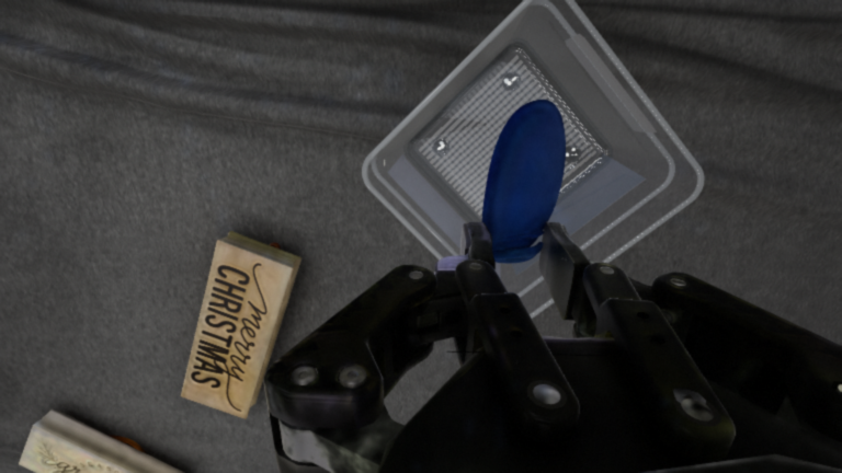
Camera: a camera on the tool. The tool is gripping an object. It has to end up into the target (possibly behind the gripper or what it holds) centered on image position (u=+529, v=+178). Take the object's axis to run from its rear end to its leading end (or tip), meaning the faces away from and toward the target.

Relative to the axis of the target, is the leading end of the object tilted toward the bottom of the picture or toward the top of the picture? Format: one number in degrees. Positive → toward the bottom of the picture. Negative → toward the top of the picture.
-6
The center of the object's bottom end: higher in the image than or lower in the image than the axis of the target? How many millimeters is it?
lower, 2.3 mm
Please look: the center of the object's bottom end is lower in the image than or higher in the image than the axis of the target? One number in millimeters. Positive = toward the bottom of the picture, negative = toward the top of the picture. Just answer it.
2.3
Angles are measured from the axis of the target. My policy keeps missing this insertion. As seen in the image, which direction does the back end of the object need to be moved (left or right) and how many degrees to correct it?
Left, 4 degrees
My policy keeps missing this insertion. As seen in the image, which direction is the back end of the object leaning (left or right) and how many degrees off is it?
Right, 4 degrees
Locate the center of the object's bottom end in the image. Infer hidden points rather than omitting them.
[522, 187]
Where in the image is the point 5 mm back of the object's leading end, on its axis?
[525, 191]
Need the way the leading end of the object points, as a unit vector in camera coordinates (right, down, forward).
[0.00, -0.44, 0.90]
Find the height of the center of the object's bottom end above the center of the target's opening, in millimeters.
5.1 mm
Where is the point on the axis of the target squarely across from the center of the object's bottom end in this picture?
[531, 181]
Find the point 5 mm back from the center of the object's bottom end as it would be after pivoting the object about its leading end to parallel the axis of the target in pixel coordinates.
[525, 190]
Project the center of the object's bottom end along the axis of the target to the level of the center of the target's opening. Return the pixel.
[520, 184]
